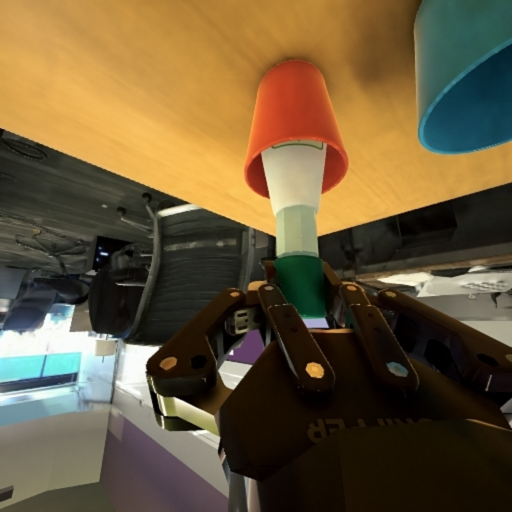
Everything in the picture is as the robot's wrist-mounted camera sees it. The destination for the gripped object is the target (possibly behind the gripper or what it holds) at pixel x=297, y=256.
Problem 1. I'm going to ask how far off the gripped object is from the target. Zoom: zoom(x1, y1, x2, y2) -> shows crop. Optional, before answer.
zoom(240, 240, 340, 340)
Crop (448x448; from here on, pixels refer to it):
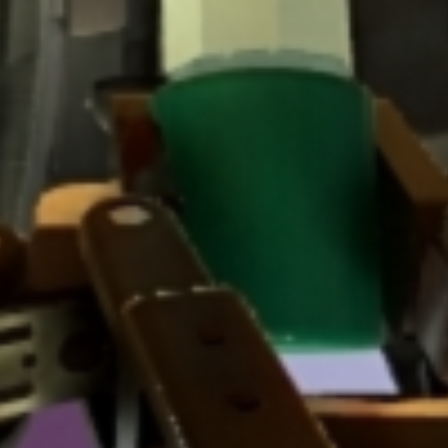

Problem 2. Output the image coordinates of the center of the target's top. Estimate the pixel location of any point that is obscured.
x=258, y=75

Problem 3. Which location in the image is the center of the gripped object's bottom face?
x=259, y=96

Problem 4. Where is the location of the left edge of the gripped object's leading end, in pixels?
x=149, y=98

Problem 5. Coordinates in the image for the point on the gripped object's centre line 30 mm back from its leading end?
x=264, y=291

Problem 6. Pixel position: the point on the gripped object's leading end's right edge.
x=374, y=93

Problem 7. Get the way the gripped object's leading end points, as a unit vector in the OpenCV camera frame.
[0.03, -0.96, 0.29]

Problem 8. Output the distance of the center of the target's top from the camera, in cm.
16.3 cm

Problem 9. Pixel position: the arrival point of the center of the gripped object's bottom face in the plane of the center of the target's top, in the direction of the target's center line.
x=258, y=79

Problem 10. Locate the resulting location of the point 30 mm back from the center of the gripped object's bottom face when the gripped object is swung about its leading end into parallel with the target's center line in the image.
x=269, y=292

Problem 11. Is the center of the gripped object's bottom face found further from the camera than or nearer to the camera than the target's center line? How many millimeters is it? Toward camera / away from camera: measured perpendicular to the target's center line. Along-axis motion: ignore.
Can't tell exactly from this view: somewhere between 5 mm nearer and 6 mm further. I'd look again from closer, or from another side.
